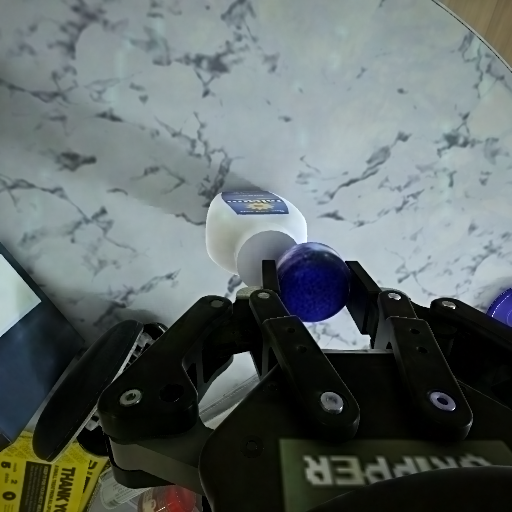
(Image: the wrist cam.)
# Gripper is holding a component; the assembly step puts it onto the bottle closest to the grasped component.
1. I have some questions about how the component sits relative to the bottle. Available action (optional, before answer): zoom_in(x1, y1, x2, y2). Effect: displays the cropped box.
zoom_in(200, 140, 390, 330)
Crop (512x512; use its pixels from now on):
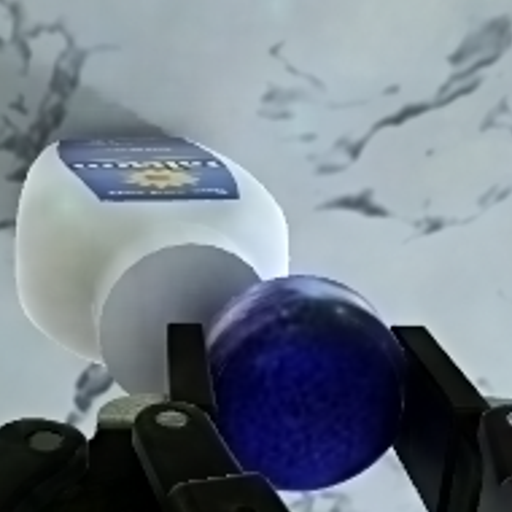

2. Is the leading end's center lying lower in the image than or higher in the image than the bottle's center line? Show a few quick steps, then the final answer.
Leading end at (291, 368), bottle at (187, 329)
Gap along the axis ≈ 7.9 mm
Pushed straight on, it lands at (281, 353)
Its miss has a component of 28.7 px down in the image
Scale that way ≈ 4.53 px/mm
Offset = 28.7 / 4.53 = 6.3 mm
=> Lower

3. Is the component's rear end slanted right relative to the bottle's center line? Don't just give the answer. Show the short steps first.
Leading end at (291, 368)
10 mm back along its center line: (301, 390)
If it were straight, that would be at (307, 388)
The difference has a component of 5.9 px left
At about 5.13 px/mm, that's 5.9 / 5.13 = 1.2 mm
Its rear end leans asin(1.2 / 10) = 7° that way, so its leading end points right
=> No

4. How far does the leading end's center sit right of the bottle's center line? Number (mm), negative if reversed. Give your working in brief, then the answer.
Leading end at (291, 368), bottle at (187, 329)
Gap along the axis ≈ 7.9 mm
Pushed straight on, it lands at (281, 353)
Its miss has a component of 94.7 px right
Scale that way ≈ 4.74 px/mm
Offset = 94.7 / 4.74 = 20.0 mm
=> +20.0

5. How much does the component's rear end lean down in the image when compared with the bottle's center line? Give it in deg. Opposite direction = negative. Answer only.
+2
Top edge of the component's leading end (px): (298, 273)
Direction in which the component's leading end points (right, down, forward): [-0.02, -0.36, 0.93]
